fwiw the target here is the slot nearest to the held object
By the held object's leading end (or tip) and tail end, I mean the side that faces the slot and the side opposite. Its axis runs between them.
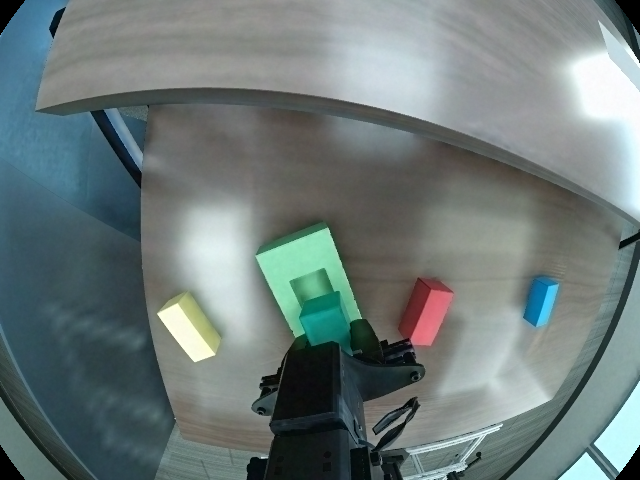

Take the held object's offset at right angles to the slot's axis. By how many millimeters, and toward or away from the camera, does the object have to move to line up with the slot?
13.5 mm toward the camera.
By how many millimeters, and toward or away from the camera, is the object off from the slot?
13.5 mm away from the camera.
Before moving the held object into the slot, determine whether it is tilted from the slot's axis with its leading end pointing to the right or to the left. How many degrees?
7 deg right
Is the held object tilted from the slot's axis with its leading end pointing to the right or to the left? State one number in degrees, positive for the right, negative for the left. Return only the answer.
7
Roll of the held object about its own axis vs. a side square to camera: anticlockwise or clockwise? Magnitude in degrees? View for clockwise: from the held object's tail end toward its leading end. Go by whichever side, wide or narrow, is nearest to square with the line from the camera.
20 deg anticlockwise
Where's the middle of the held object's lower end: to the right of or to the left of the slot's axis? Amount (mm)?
7.0 mm right
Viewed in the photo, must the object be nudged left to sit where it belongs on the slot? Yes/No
Yes
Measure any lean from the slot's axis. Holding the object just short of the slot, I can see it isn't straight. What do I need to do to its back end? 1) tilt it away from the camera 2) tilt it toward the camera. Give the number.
1
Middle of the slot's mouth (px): [320, 306]
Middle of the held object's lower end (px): [334, 328]
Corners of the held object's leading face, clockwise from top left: [303, 300], [339, 289], [362, 353], [329, 362]
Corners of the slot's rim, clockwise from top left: [288, 280], [324, 267], [348, 328], [316, 340]
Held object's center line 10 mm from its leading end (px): [334, 335]
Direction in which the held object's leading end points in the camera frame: [0.06, -0.17, 0.98]
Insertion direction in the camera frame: [-0.09, -0.24, 0.97]
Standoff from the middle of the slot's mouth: 16.6 mm
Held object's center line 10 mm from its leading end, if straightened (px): [336, 335]
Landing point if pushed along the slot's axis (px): [331, 318]
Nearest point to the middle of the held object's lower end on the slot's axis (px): [322, 316]
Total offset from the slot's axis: 15.2 mm
